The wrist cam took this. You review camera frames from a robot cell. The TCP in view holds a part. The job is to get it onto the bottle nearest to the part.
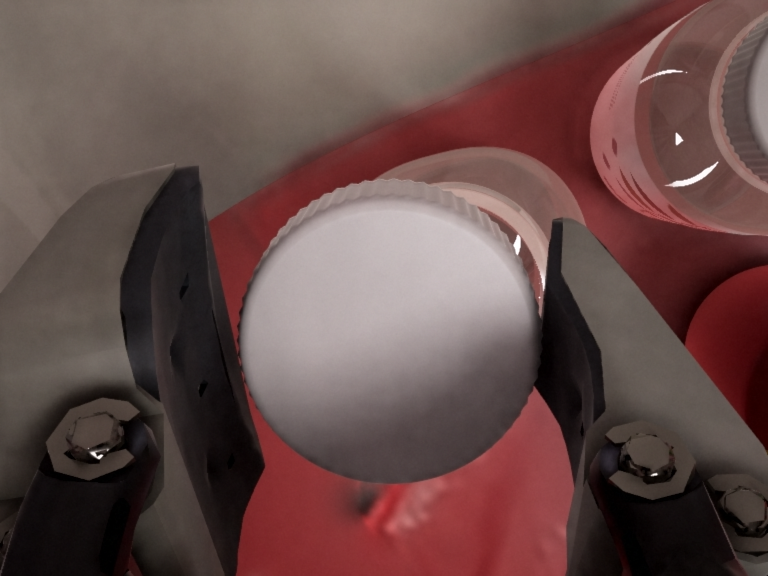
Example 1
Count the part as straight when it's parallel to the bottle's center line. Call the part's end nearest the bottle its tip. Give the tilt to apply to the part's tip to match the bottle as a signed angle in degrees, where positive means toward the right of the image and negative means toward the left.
+5°

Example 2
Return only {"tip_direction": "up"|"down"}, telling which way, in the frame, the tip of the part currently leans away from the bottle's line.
{"tip_direction": "up"}

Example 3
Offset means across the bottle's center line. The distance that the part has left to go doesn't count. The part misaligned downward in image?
No
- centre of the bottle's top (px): (449, 292)
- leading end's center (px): (391, 319)
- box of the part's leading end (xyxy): [249, 178, 532, 449]
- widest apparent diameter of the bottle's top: 210 px
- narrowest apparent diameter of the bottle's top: 204 px
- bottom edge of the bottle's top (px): (448, 395)
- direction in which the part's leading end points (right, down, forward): [0.03, -0.26, 0.97]

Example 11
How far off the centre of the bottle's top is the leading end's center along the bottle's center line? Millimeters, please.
Can't tell exactly when looking along the axis: about 30 to 48 mm. A look from the side would help.
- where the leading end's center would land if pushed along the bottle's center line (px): (417, 283)
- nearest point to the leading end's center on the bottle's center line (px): (433, 332)
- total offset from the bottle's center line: 6.5 mm
